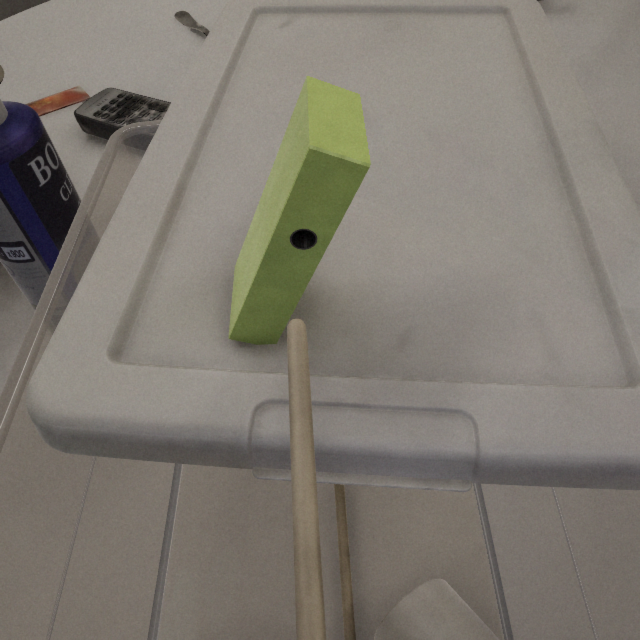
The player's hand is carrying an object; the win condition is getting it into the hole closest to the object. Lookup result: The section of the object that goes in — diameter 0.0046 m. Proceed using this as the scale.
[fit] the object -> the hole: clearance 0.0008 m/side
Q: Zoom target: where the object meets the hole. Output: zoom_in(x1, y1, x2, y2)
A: zoom_in(150, 160, 430, 440)
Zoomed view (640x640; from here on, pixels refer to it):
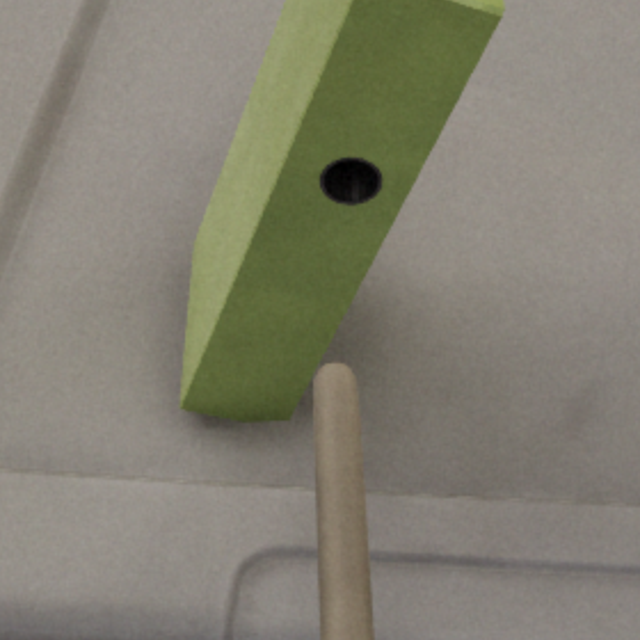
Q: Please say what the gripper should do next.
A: Tilt the object's rear end 3° toward the camera, pivoting on its leading end. Shift the object 2.0 mm right. Then push it straight in.
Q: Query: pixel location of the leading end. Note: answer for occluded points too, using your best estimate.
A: (334, 372)
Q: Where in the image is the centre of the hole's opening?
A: (351, 181)
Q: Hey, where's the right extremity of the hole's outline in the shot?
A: (378, 181)
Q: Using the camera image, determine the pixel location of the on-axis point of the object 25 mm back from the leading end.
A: (345, 600)
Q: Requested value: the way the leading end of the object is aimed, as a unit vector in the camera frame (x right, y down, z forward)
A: [-0.06, -0.80, 0.60]
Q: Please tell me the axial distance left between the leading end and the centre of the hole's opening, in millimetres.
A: 28.2 mm
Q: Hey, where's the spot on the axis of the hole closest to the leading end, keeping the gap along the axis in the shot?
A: (355, 372)
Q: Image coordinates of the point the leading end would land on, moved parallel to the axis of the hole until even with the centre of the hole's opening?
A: (333, 181)
